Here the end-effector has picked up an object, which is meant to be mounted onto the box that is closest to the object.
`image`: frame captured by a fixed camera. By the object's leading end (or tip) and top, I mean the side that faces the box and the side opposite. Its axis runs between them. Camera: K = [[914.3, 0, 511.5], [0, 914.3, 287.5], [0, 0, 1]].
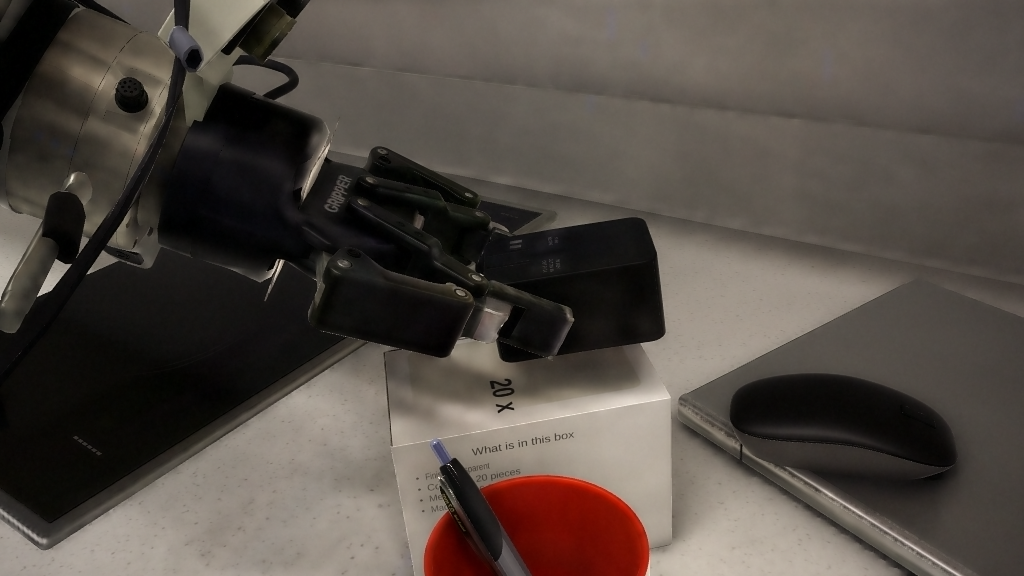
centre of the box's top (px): (517, 372)
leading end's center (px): (579, 325)
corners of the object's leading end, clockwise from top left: (499, 313), (653, 289), (668, 339), (499, 366)
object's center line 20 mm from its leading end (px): (573, 288)
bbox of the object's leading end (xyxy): [499, 289, 668, 366]
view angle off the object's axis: 60°
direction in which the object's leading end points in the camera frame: [0.18, 0.87, 0.46]
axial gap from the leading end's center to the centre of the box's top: 32 mm
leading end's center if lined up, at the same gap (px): (512, 316)
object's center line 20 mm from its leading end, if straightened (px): (577, 287)
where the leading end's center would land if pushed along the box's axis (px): (582, 383)
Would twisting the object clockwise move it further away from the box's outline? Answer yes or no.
Yes
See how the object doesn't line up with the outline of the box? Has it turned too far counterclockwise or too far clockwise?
clockwise
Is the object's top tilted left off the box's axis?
yes
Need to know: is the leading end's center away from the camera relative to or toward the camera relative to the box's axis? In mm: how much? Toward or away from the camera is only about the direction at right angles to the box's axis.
14 mm toward
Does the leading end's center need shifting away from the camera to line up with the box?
yes
